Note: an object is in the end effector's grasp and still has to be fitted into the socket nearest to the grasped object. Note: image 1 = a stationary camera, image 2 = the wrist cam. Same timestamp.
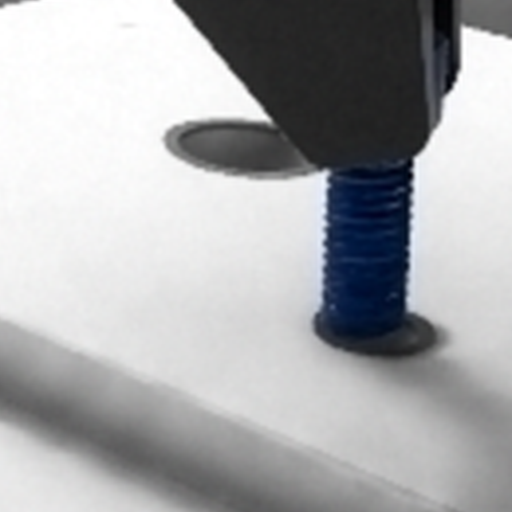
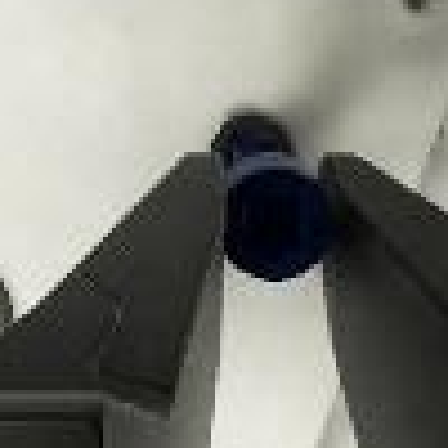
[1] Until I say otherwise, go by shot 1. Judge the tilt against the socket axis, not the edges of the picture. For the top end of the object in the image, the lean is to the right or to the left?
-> left
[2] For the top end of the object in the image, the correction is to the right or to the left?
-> right
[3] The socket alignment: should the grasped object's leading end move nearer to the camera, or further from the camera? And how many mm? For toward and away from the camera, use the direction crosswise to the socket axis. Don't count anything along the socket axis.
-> 1 mm further
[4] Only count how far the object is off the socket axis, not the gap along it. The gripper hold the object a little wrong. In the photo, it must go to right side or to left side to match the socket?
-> Right side
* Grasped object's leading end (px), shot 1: (363, 320)
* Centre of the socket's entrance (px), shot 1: (373, 328)
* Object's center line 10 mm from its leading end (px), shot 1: (367, 222)
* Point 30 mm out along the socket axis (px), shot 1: (413, 27)
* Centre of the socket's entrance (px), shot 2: (251, 157)
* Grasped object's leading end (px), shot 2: (257, 165)
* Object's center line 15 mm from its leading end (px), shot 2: (265, 193)
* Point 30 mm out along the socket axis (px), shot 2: (262, 198)
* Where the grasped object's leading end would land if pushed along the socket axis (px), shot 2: (257, 164)
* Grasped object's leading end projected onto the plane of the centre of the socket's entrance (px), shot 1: (362, 329)
